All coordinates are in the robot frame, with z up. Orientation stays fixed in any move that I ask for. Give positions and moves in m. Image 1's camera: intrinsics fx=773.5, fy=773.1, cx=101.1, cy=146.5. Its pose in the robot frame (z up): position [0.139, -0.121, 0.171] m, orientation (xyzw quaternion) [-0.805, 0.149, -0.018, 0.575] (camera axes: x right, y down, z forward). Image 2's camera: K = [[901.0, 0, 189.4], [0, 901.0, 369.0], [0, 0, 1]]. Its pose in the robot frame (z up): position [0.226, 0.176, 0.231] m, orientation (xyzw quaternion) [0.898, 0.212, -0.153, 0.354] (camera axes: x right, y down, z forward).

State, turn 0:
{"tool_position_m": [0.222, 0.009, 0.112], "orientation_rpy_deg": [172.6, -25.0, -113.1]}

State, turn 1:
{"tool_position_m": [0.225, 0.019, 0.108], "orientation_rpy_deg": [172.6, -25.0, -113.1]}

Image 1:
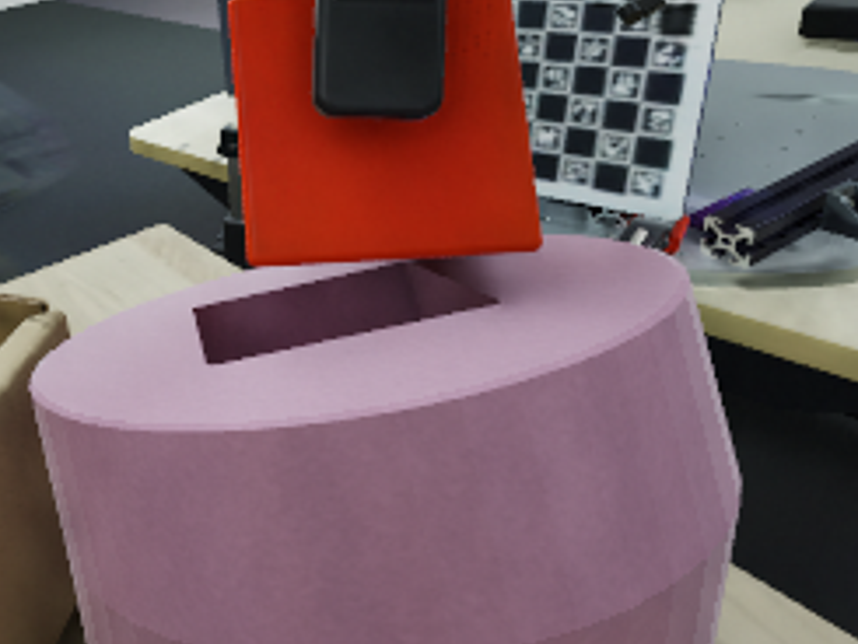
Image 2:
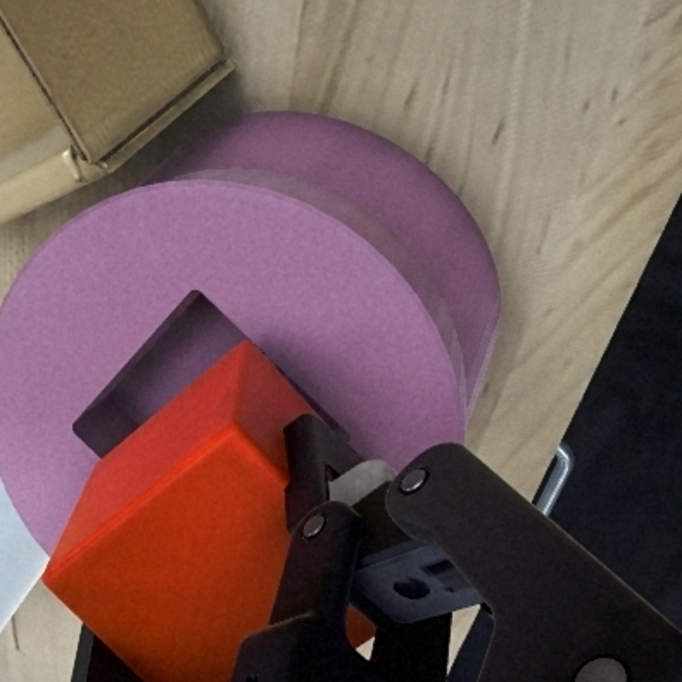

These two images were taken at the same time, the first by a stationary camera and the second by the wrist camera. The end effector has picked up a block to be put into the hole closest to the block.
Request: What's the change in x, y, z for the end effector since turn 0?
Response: [0.003, 0.010, -0.004]

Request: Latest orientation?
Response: [172.6, -25.0, -113.1]

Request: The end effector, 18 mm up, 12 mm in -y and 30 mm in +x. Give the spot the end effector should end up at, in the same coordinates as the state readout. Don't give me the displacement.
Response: [0.255, 0.007, 0.126]
